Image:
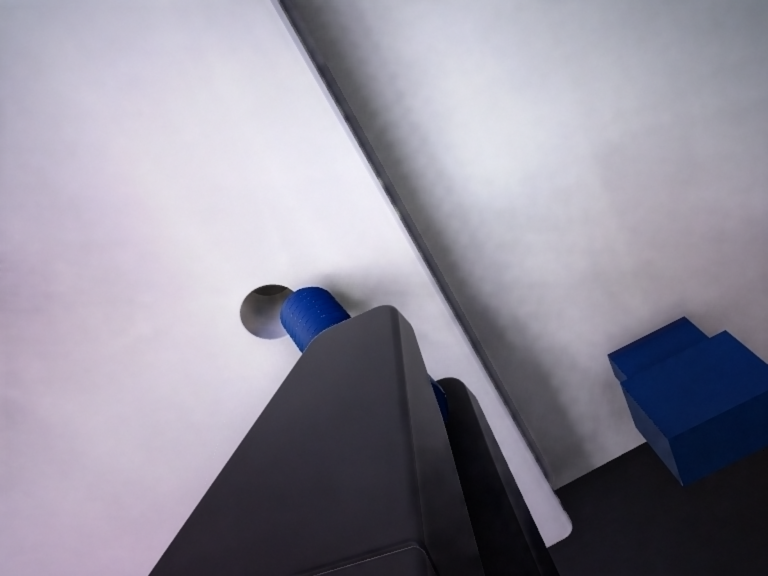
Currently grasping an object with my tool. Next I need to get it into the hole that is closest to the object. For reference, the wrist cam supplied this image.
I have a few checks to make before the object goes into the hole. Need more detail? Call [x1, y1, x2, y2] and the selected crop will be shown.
[200, 180, 400, 380]
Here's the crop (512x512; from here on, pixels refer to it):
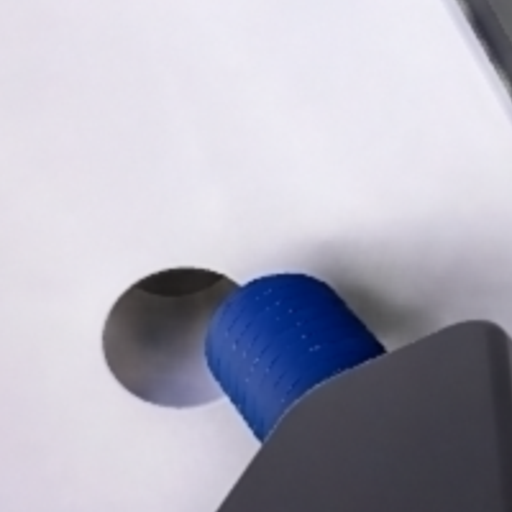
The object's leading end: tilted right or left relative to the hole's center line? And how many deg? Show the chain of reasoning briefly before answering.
Leading end at (273, 333)
10 mm back along its center line: (344, 422)
If it were straight, that would be at (292, 428)
The difference has a component of 52.7 px right
At about 19.84 px/mm, that's 52.7 / 19.84 = 2.7 mm
Its back end leans asin(2.7 / 10) = 16° that way, so its leading end points left
=> Left, 16 degrees
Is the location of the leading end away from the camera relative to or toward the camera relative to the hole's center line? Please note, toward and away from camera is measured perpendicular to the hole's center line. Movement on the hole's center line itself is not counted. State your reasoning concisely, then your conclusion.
Leading end at (273, 333), hole at (185, 340)
Gap along the axis ≈ 3.7 mm
Pushed straight in, it lands at (267, 301)
Its miss has a component of 25.6 px toward the camera
Scale that way ≈ 15.37 px/mm
Offset = 25.6 / 15.37 = 1.7 mm
=> Toward
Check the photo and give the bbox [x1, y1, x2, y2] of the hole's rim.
[105, 270, 263, 407]
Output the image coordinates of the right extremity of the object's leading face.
(341, 312)
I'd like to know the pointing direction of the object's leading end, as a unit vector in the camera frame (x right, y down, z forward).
[-0.45, -0.43, 0.79]
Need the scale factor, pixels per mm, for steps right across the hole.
17.7
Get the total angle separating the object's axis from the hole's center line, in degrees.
16 degrees
